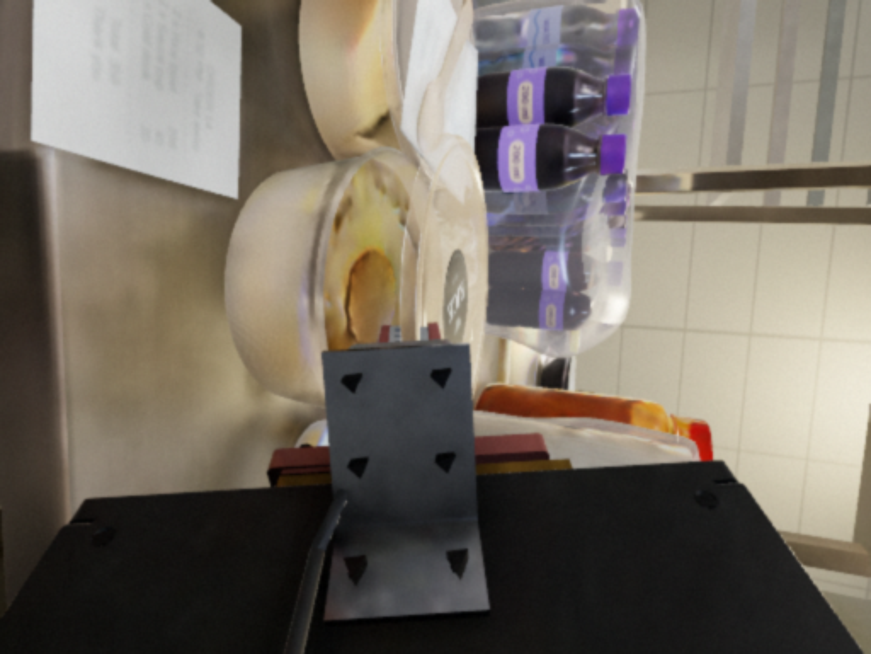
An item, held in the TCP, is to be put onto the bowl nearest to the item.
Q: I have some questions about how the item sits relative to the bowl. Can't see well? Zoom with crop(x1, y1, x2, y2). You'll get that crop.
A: crop(80, 0, 610, 530)
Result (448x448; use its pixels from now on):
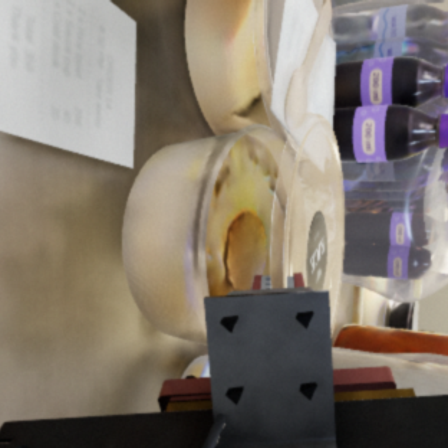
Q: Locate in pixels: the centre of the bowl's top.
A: (267, 245)
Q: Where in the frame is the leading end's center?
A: (312, 248)
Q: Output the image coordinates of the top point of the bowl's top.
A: (273, 128)
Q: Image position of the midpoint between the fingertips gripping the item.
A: (279, 293)
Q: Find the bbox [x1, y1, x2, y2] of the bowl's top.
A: [203, 125, 307, 359]
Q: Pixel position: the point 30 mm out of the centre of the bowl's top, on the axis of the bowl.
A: (312, 247)
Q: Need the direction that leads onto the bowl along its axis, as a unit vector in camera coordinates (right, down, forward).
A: [-0.93, -0.07, 0.35]
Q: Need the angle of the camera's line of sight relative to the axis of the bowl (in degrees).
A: 65.1
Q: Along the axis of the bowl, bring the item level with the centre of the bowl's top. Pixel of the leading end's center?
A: (262, 245)
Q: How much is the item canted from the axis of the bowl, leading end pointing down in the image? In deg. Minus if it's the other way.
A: 0.4
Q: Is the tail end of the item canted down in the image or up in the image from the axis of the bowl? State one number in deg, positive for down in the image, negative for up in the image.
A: -0.4
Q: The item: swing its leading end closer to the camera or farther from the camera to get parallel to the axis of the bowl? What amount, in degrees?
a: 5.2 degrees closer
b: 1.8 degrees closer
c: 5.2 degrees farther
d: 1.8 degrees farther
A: c
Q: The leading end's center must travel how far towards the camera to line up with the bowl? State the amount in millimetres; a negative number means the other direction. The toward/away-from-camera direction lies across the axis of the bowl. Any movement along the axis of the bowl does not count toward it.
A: -8
